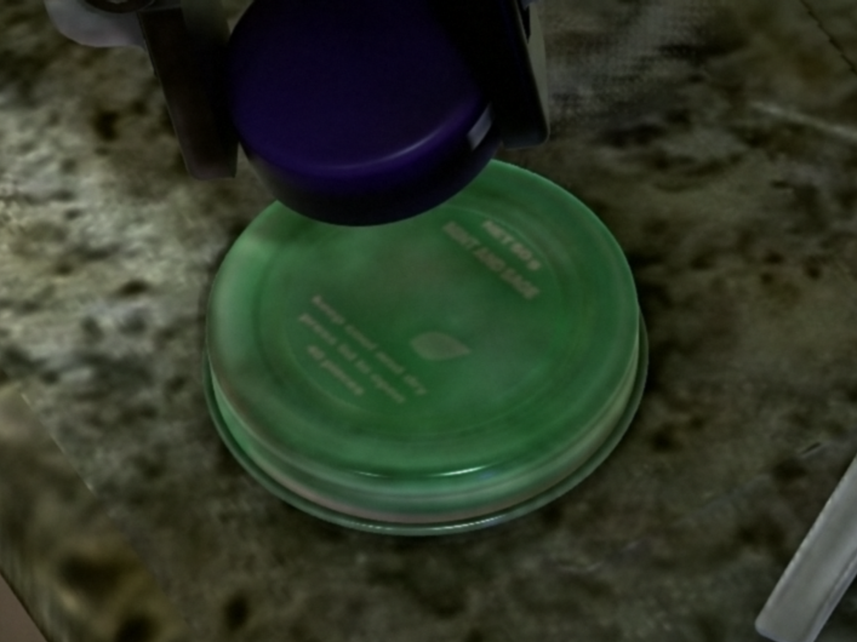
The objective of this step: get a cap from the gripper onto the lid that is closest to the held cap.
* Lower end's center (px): x=378, y=112
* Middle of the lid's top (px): x=421, y=306
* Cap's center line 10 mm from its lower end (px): x=362, y=72
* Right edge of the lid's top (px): x=636, y=289
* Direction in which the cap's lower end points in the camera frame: [0.20, 0.50, 0.84]
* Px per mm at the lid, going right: 6.3
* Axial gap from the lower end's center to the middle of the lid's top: 56.3 mm
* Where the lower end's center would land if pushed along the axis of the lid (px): x=399, y=357

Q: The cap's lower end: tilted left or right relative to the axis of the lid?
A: Right

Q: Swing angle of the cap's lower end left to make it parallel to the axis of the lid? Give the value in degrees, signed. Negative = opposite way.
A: 10

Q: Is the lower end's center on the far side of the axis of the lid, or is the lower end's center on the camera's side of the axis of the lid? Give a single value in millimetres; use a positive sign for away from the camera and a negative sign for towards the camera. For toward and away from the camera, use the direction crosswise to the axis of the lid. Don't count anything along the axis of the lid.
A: -10.1

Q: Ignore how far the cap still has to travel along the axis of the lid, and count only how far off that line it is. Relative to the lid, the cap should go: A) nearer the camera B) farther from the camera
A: B

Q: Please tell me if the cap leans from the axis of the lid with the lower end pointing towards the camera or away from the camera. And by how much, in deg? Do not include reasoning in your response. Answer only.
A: 8° away

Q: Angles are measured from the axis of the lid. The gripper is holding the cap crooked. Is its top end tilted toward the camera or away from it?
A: toward
